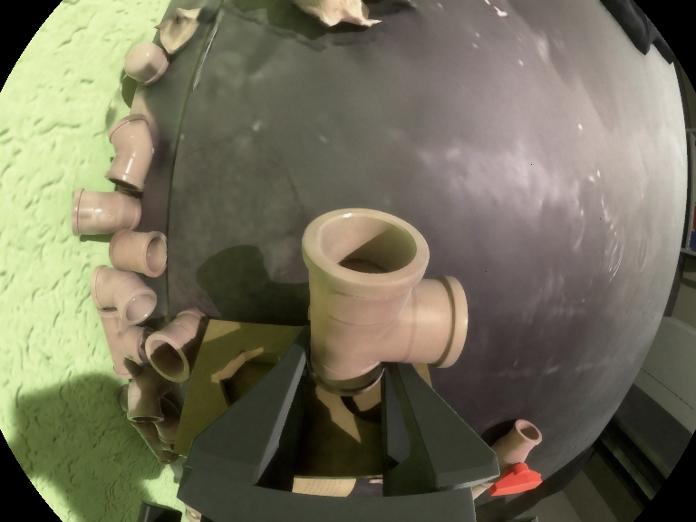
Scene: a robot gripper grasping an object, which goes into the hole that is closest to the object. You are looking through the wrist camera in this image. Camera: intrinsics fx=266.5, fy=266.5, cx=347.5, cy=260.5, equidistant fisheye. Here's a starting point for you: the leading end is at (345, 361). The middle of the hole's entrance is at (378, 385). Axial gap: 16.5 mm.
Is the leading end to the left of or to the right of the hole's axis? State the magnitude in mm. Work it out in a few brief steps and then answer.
Leading end at (345, 361), hole at (378, 385)
Gap along the axis ≈ 16.5 mm
Pushed straight in, it lands at (343, 376)
Its miss has a component of 36.5 px to the left
Scale that way ≈ 1.97 px/mm
Offset = 36.5 / 1.97 = 18.5 mm
Final answer: left, 18.5 mm
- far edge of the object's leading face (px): (356, 332)
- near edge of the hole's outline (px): (367, 421)
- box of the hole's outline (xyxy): [338, 352, 416, 422]
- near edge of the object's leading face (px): (333, 394)
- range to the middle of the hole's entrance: 14.0 cm
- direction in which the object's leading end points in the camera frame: [-0.09, 0.76, 0.64]
